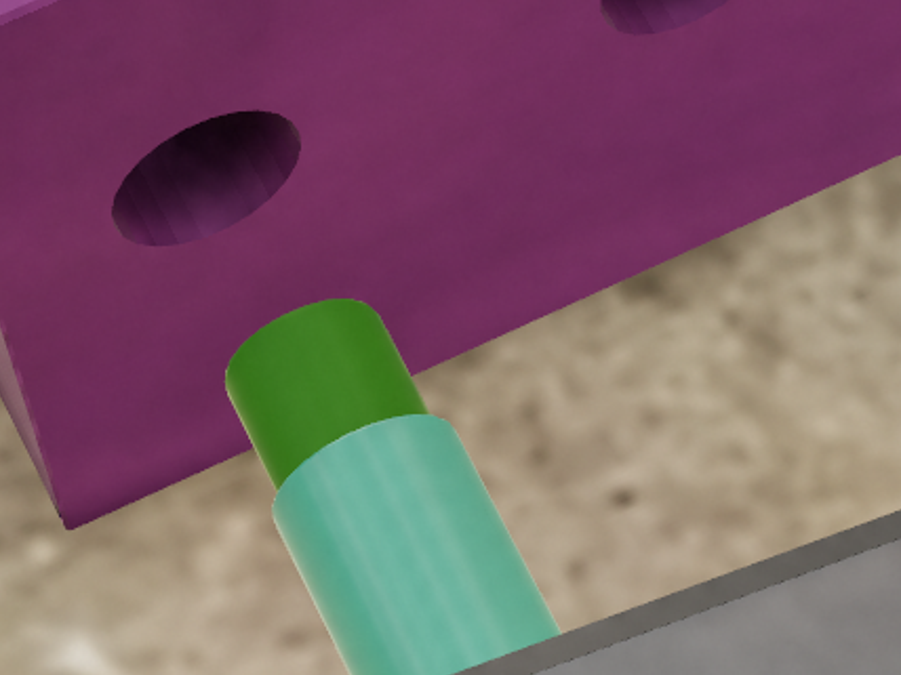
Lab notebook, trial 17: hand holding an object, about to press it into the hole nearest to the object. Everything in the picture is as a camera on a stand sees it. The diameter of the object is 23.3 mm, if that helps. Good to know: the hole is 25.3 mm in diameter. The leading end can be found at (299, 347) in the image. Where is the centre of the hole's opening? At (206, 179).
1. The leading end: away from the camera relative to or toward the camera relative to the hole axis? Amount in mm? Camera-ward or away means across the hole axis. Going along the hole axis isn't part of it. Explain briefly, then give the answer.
Leading end at (299, 347), hole at (206, 179)
Gap along the axis ≈ 31.2 mm
Pushed straight in, it lands at (191, 147)
Its miss has a component of 35.5 px toward the camera
Scale that way ≈ 4.29 px/mm
Offset = 35.5 / 4.29 = 8.3 mm
Answer: Toward, 8.3 mm

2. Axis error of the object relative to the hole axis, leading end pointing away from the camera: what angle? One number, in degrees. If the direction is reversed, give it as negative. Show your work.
Leading end at (299, 347)
30 mm back along its center line: (406, 558)
If it were straight, that would be at (410, 552)
The difference has a component of 3.7 px away from the camera
At about 3.71 px/mm, that's 3.7 / 3.71 = 1.0 mm
Its rear end leans asin(1.0 / 30) = 2° that way, so its leading end points toward the camera
Answer: -2

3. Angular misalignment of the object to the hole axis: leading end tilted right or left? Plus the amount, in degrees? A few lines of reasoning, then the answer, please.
Leading end at (299, 347)
30 mm back along its center line: (406, 558)
If it were straight, that would be at (410, 552)
The difference has a component of 5.9 px left
At about 8.81 px/mm, that's 5.9 / 8.81 = 0.7 mm
Its rear end leans asin(0.7 / 30) = 1° that way, so its leading end points right
Answer: Right, 1 degree

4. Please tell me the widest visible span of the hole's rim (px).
208 px

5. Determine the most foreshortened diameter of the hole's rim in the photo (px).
107 px

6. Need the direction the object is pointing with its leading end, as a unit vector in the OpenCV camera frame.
[-0.41, -0.80, 0.44]

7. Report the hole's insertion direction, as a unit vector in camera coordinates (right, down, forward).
[-0.43, -0.78, 0.47]
